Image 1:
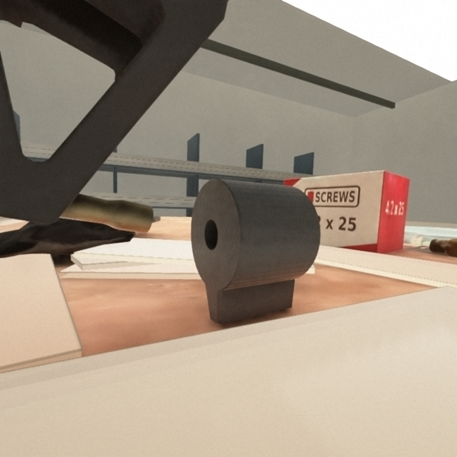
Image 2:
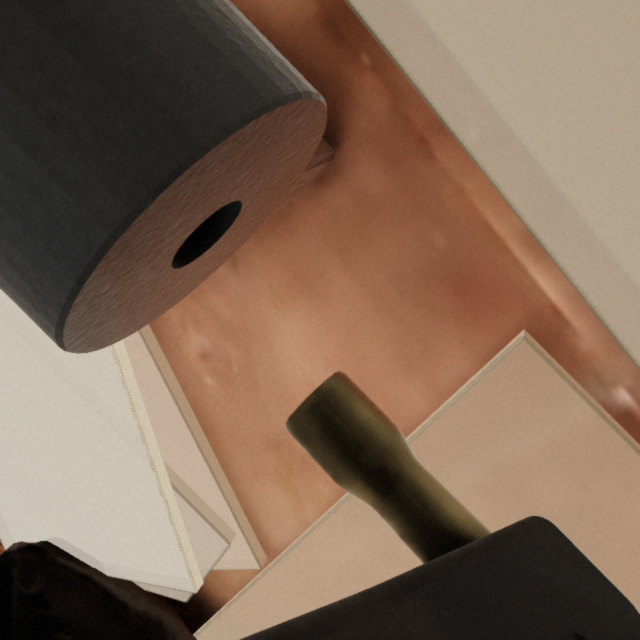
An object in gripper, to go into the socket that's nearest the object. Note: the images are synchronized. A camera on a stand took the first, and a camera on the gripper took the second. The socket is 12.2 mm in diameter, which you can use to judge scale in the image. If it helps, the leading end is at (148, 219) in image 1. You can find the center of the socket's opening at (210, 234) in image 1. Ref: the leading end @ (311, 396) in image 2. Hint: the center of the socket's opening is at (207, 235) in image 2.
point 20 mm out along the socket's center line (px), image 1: (160, 236)
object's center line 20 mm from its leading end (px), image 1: (85, 208)
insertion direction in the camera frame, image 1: [0.86, -0.01, 0.50]
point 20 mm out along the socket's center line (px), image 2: (315, 344)
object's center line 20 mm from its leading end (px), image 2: (431, 521)
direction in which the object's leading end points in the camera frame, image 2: [-0.70, -0.69, 0.20]
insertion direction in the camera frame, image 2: [-0.70, -0.71, -0.02]
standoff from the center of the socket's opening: 24.0 mm
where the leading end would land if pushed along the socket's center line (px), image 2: (173, 257)
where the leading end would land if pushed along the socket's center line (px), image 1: (209, 219)
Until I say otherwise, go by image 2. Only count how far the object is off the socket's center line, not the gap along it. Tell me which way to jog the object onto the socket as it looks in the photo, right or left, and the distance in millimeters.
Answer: Right, 5.0 millimeters
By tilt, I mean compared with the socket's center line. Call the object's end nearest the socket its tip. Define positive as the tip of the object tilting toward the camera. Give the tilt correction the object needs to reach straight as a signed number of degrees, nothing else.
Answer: 12.8
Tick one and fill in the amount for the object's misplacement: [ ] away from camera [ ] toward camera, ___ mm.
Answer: Toward camera, 3.7 mm
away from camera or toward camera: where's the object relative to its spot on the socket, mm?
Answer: toward camera, 3.7 mm
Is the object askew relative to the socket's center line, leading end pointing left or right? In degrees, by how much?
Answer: right, 0.2°
